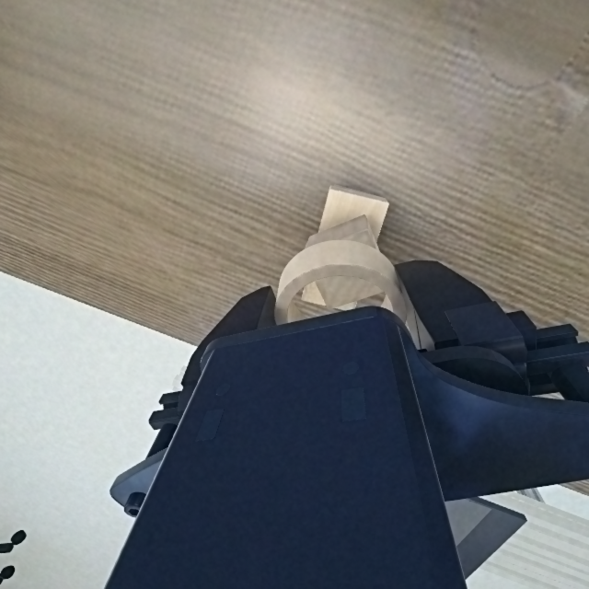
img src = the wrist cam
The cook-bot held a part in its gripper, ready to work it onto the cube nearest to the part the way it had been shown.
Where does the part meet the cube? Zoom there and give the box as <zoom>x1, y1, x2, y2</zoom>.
<zoom>200, 160, 440, 400</zoom>
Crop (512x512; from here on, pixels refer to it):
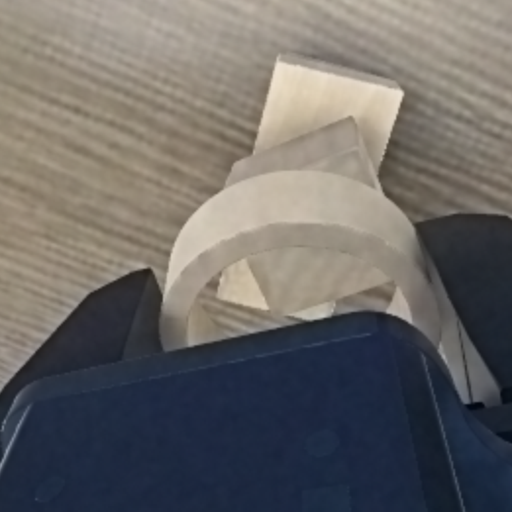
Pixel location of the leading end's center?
x=295, y=280
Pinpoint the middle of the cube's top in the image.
x=314, y=238
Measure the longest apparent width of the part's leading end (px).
256 px
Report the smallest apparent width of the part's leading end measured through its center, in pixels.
202 px
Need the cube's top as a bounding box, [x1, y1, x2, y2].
[216, 142, 411, 324]
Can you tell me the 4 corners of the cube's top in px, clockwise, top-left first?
x=216, y=199, x=362, y=142, x=411, y=276, x=271, y=324
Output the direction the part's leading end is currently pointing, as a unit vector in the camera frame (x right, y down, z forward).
[0.06, -0.59, 0.80]
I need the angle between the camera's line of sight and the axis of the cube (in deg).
19°
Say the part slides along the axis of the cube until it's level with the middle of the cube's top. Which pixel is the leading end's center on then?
x=297, y=230
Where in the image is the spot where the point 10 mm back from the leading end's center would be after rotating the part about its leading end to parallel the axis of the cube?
x=293, y=305
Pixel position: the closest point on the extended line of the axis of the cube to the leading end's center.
x=314, y=290
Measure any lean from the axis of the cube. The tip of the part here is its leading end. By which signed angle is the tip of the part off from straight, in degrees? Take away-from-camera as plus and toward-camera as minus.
-13°
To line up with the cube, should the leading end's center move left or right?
Right
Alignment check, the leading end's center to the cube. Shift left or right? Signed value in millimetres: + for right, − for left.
3.2
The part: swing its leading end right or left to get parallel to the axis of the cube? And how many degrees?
Right, 3°
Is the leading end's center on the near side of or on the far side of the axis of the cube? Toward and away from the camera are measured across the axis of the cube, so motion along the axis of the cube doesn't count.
Near side
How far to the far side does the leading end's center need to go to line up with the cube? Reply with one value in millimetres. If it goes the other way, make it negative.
1.6
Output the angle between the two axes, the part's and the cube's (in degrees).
14°
